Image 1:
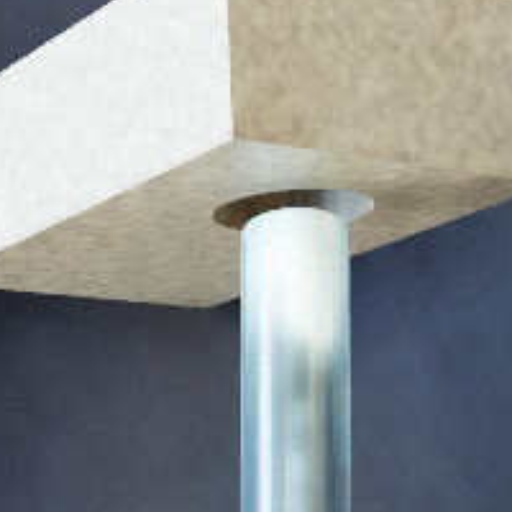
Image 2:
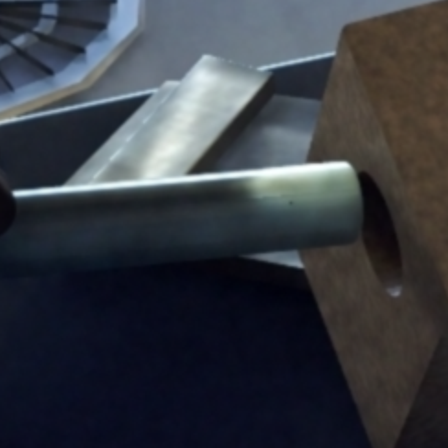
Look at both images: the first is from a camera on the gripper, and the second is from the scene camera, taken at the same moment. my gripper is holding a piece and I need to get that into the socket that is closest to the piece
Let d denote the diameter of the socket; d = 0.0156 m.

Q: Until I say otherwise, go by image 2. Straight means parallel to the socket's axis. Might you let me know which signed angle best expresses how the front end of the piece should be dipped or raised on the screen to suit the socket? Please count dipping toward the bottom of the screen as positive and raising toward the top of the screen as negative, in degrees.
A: -10°
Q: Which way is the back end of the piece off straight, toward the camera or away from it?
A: Toward the camera, by 4°.
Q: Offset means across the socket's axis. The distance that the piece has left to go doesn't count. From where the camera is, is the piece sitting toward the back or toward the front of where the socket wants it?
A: front
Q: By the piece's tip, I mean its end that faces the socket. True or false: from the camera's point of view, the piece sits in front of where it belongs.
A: True
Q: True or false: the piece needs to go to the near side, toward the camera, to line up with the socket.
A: False
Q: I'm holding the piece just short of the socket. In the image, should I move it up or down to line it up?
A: down
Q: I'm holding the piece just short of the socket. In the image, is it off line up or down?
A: up
